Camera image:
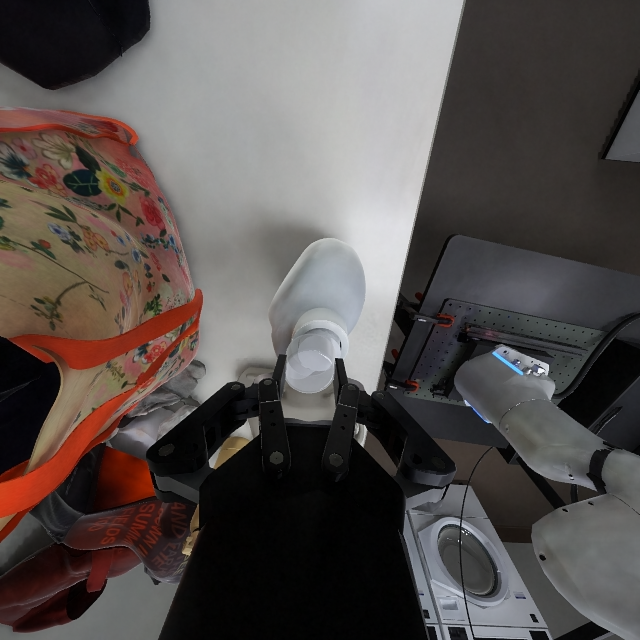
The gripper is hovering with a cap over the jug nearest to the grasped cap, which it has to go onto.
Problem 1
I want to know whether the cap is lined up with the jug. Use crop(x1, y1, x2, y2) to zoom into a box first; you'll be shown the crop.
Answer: crop(250, 310, 370, 430)
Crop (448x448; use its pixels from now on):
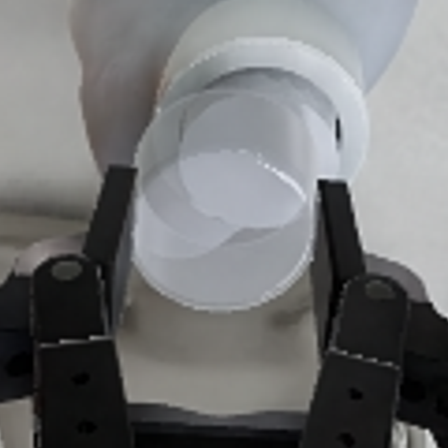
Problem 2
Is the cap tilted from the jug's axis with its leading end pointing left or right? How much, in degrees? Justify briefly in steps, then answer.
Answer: Leading end at (226, 170)
20 mm back along its center line: (224, 217)
If it were straight, that would be at (223, 221)
The difference has a component of 0.8 px right
At about 4.47 px/mm, that's 0.8 / 4.47 = 0.2 mm
Its back end leans asin(0.2 / 20) = 1° that way, so its leading end points left
Final answer: 1° left
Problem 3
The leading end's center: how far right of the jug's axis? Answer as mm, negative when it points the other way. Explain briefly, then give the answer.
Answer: Leading end at (226, 170), jug at (258, 163)
Gap along the axis ≈ 3.3 mm
Pushed straight on, it lands at (227, 163)
Its miss has a component of 31.5 px left
Scale that way ≈ 4.03 px/mm
Offset = 31.5 / 4.03 = 7.8 mm
Final answer: -7.8
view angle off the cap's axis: 31°
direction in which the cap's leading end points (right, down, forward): [-0.01, -0.39, 0.92]
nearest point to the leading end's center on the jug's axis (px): (258, 170)
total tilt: 3°
